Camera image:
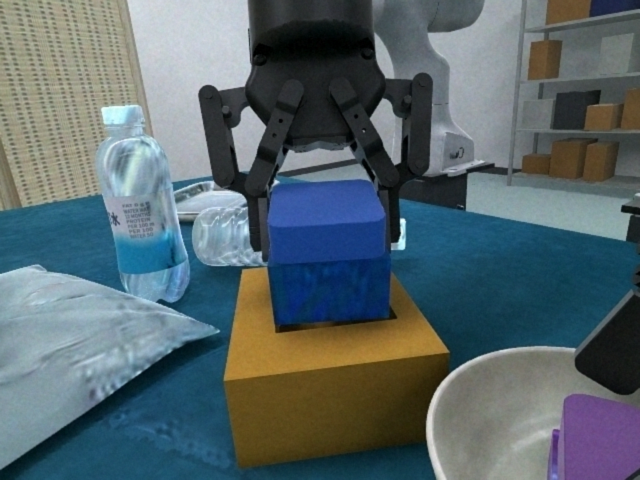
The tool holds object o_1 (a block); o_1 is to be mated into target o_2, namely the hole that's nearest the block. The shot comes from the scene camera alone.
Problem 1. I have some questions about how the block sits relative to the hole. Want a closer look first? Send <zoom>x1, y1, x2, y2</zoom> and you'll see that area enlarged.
<zoom>220, 130, 460, 370</zoom>
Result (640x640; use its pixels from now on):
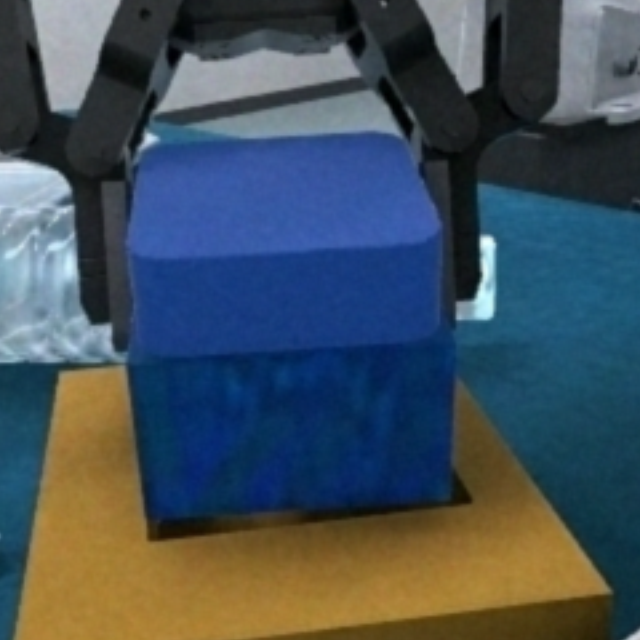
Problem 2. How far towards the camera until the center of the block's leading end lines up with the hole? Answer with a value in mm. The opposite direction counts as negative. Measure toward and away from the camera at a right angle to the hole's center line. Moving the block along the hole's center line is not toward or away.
1
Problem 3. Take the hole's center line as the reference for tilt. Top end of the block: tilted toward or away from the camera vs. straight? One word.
toward
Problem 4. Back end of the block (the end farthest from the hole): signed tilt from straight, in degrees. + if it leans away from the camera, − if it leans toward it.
-9°
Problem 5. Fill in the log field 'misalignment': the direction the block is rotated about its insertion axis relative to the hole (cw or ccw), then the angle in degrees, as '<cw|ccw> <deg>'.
cw 5
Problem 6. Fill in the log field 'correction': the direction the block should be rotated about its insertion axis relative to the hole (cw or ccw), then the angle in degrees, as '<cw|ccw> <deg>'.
ccw 5
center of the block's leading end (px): [289, 420]
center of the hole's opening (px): [291, 448]
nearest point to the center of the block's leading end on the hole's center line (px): [289, 422]
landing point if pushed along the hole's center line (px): [290, 445]
